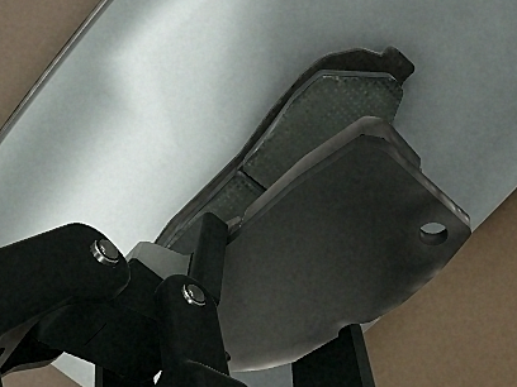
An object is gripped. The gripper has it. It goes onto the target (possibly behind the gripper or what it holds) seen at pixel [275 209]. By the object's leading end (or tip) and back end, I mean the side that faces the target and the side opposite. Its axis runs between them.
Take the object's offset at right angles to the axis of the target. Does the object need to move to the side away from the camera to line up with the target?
Yes
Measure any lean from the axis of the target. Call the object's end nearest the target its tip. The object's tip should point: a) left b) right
a
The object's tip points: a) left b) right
b
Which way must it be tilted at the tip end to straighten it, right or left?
left
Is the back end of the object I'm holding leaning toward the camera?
No.
